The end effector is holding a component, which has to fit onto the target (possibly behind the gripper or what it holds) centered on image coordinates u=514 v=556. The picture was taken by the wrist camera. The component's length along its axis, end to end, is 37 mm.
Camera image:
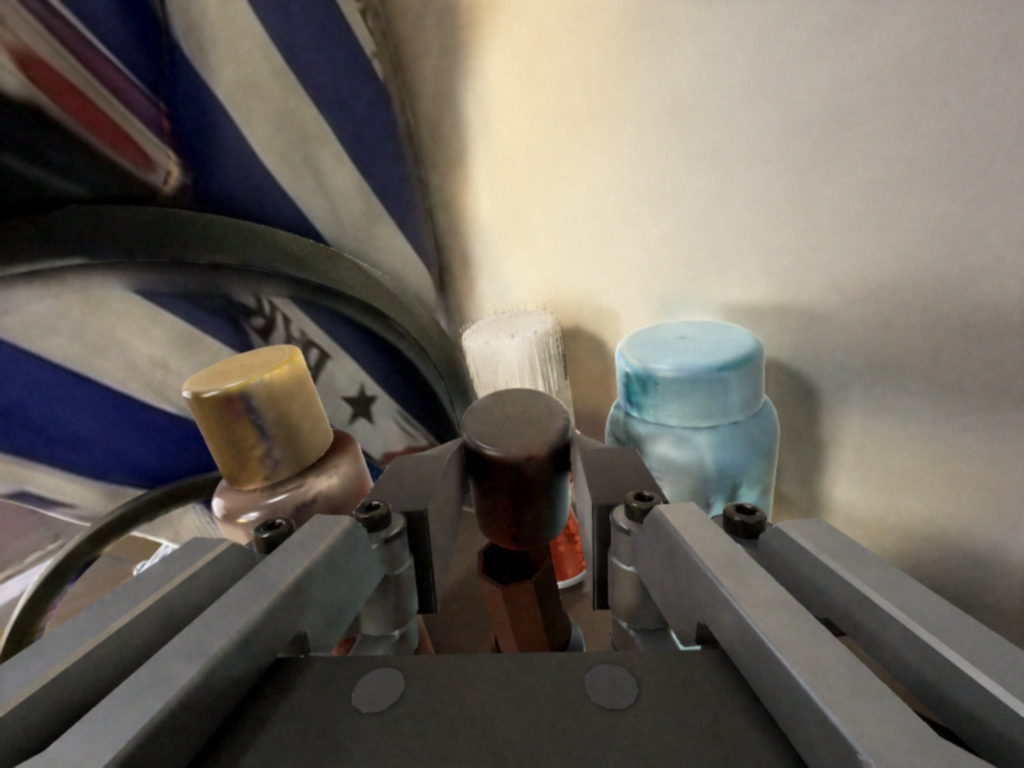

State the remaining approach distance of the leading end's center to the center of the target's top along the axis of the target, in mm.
10.0 mm
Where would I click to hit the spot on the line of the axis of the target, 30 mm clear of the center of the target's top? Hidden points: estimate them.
[493, 475]
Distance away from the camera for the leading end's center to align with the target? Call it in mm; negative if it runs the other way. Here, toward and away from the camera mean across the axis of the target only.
-7.4
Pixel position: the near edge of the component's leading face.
[531, 550]
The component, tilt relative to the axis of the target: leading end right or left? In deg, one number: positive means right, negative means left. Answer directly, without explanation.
-5.1
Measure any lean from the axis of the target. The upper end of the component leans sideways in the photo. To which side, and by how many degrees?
Right, 5.1°
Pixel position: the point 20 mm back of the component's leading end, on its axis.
[517, 463]
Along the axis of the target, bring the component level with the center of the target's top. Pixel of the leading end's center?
[527, 534]
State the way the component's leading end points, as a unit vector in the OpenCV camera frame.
[0.07, 0.82, 0.56]
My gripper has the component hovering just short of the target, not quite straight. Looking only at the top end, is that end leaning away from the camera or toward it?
Toward the camera.
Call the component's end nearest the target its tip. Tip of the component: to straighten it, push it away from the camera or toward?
Toward
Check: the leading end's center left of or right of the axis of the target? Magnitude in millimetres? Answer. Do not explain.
5.7 mm right
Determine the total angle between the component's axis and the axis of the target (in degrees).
12.2
